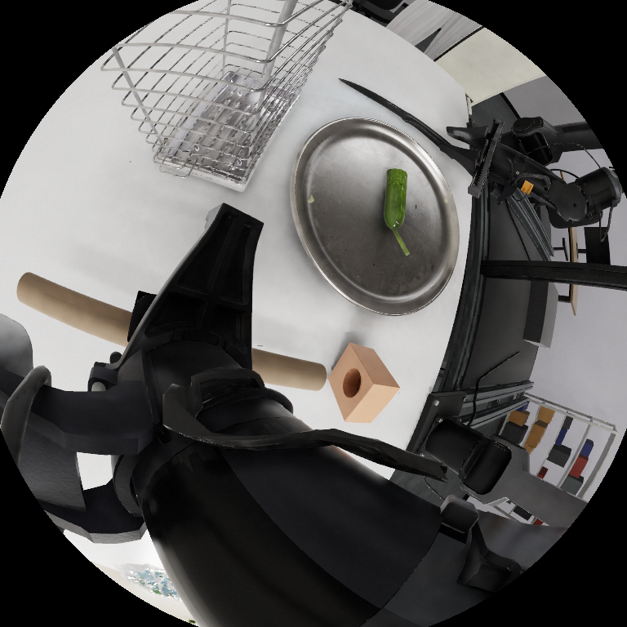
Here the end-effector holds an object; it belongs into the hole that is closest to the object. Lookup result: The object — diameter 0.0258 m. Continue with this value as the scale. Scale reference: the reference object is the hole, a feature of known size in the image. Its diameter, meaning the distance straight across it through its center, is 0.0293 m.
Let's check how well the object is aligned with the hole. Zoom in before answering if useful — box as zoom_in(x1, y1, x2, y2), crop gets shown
zoom_in(230, 310, 400, 480)
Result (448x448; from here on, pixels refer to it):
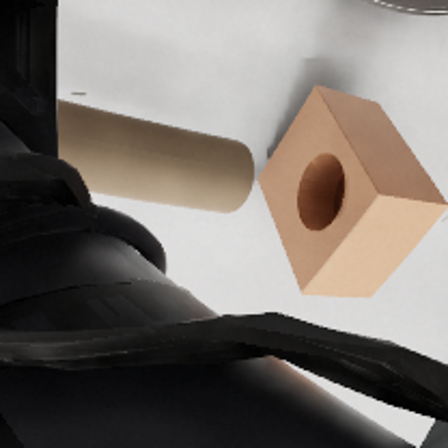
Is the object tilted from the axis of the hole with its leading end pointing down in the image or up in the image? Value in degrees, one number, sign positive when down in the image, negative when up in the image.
-1
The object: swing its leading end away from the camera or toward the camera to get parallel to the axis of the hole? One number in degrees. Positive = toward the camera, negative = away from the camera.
+6
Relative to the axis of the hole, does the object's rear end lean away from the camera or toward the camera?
toward
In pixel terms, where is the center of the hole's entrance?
(320, 192)
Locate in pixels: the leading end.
(236, 177)
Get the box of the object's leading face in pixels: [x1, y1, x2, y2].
[216, 142, 257, 213]
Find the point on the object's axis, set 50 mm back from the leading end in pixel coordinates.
(101, 152)
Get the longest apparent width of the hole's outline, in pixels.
80 px
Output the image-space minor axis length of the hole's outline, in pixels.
46 px
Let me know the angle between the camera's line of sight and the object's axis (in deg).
57 degrees
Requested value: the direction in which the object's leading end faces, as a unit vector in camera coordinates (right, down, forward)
[0.84, 0.28, 0.47]
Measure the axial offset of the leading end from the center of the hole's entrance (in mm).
33 mm
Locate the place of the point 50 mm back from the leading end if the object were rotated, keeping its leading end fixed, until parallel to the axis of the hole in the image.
(97, 147)
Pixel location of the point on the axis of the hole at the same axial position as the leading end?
(241, 177)
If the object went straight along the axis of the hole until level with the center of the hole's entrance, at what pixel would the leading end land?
(314, 192)
